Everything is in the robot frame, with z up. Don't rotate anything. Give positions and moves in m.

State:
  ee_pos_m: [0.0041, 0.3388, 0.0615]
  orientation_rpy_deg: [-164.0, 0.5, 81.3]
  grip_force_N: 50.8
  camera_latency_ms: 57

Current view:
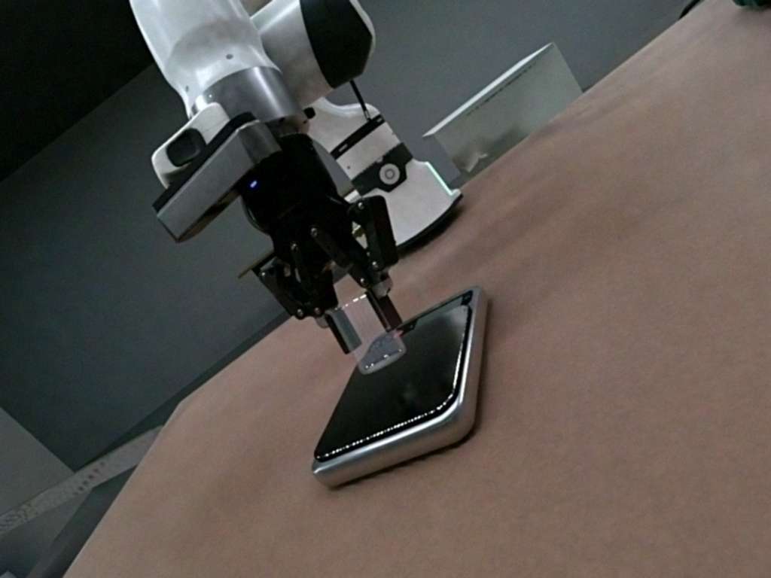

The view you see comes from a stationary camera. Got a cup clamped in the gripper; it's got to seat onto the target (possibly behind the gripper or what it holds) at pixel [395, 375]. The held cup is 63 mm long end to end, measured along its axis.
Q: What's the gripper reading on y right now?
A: 0.3388 m
